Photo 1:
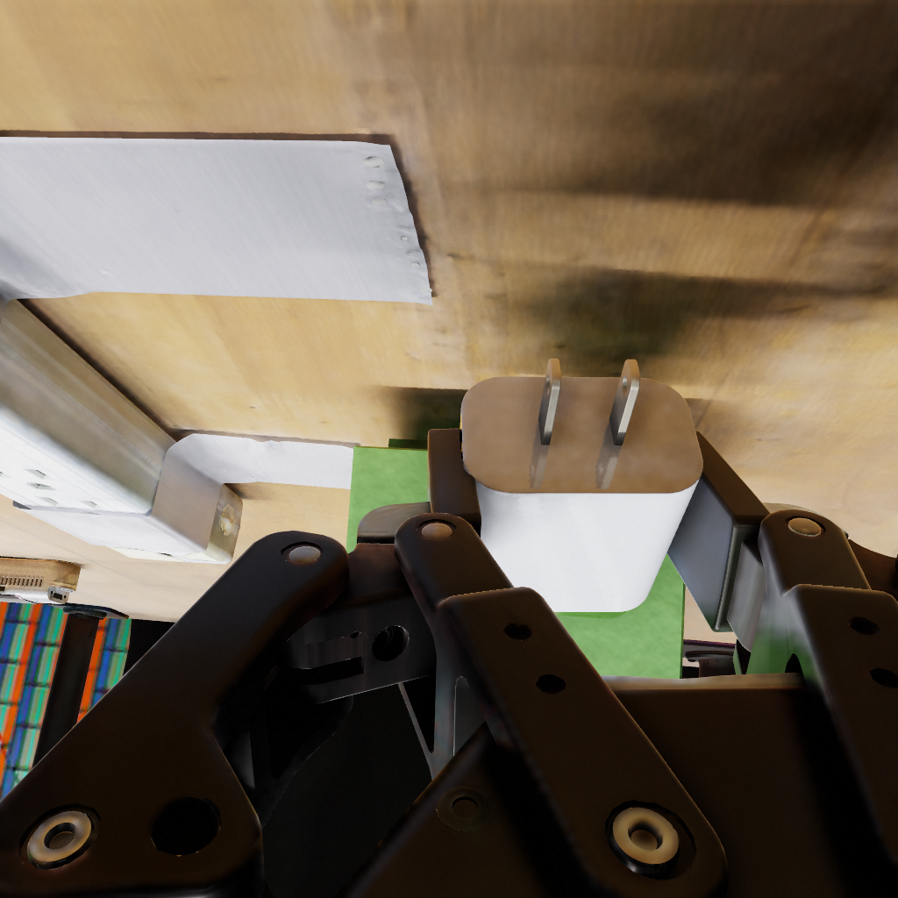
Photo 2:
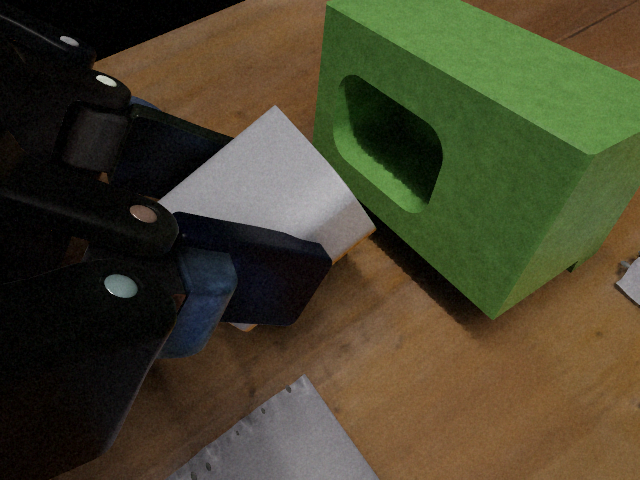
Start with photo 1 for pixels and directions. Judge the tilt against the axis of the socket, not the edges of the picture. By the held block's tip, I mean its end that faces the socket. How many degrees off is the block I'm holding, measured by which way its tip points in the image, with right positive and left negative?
-8°
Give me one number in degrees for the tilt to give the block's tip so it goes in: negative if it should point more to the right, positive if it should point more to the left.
-8°
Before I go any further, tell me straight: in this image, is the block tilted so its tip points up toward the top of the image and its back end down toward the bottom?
No
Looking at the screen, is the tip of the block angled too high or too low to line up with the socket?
Too low
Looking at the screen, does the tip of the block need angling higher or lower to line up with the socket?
Higher
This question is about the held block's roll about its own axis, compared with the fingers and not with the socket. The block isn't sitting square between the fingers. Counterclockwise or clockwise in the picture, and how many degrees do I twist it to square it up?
Counterclockwise, 2°
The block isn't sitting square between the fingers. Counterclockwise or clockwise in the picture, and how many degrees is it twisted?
Clockwise, 2°
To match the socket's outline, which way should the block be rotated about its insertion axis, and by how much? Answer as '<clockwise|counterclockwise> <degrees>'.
clockwise 6
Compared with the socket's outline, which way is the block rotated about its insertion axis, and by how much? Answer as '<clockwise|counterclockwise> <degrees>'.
counterclockwise 6
